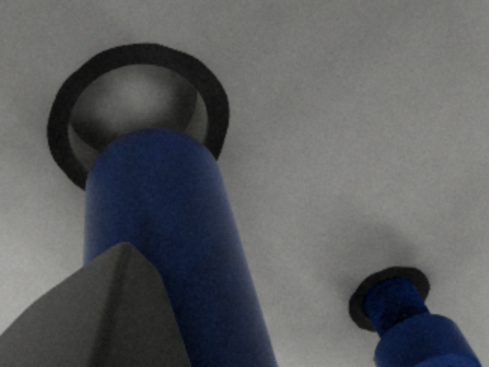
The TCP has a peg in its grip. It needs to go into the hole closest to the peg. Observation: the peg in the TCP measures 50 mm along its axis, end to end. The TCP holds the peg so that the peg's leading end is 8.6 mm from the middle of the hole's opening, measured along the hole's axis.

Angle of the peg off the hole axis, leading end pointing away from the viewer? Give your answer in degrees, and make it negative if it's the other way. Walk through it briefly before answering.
If it were straight, the peg would be seen about 34° from end-on
It's seen about 27° from end-on
Its rear end leans 34 - 27 = 7° toward the viewer, so its leading end points away from the viewer
=> +7
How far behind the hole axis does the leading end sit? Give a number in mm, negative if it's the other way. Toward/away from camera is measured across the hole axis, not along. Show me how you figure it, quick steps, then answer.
Leading end at [154, 190], hole at [139, 130]
Gap along the axis ≈ 8.6 mm
Pushed straight in, it lands at [145, 153]
Its miss has a component of 23.1 px away from the viewer
Scale that way ≈ 7.14 px/mm
Offset = 23.1 / 7.14 = 3.2 mm
=> +3.2
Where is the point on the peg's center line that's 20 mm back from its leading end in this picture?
[166, 286]
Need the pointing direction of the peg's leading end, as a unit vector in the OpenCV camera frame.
[-0.08, -0.55, 0.83]
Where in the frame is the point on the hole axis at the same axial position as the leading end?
[148, 167]
